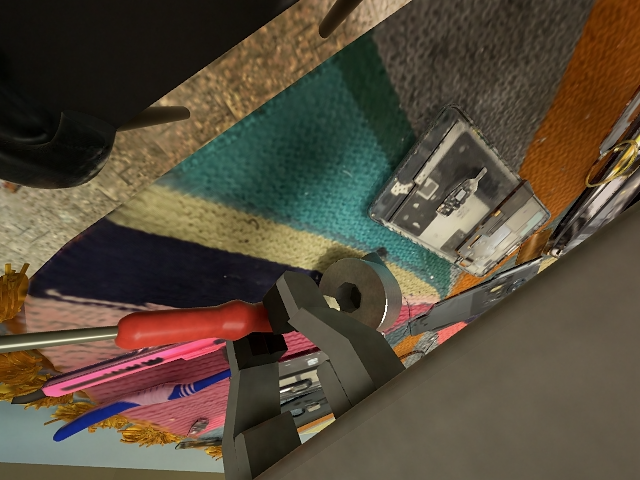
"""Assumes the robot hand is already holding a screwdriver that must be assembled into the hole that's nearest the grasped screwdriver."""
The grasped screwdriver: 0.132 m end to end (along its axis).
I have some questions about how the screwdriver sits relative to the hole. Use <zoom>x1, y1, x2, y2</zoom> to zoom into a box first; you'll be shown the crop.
<zoom>290, 250, 390, 350</zoom>
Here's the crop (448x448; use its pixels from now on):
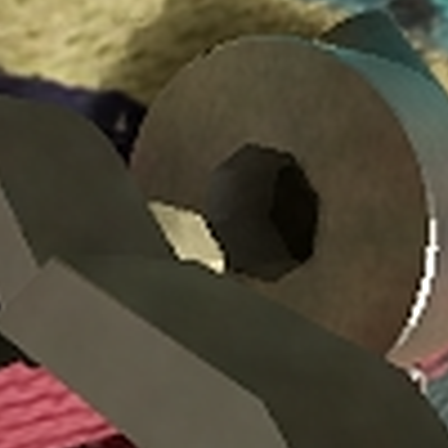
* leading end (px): [173, 266]
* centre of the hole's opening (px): [259, 212]
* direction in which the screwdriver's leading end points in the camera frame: [0.58, 0.20, 0.79]
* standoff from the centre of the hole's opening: 13.2 mm
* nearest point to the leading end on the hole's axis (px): [206, 215]
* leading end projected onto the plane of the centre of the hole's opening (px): [228, 259]
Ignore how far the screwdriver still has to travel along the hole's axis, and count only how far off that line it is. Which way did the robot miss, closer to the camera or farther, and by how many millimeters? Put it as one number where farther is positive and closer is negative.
+6.0 mm
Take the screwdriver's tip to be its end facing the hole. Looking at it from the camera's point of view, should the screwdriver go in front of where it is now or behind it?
front
